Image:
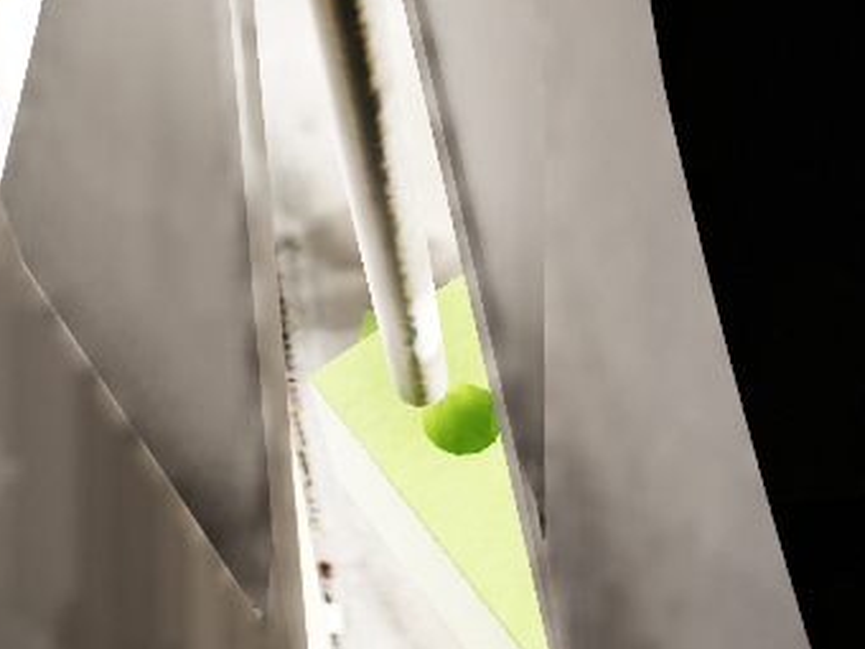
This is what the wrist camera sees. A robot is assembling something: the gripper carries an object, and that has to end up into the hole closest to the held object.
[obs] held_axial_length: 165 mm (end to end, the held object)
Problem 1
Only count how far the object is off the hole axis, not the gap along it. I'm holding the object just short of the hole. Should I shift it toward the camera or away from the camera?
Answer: I should shift it toward the camera.
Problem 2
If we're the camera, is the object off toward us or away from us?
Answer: away from us
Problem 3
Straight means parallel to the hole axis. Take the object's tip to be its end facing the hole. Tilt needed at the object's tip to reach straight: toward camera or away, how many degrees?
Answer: Toward, 6°
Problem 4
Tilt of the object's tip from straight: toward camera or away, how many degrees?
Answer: Away, 6°
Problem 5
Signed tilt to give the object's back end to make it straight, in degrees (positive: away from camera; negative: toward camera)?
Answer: +6°
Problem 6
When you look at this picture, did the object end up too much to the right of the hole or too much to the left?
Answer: left
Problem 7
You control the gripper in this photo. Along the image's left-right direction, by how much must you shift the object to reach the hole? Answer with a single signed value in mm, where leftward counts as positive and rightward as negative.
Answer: -5 mm
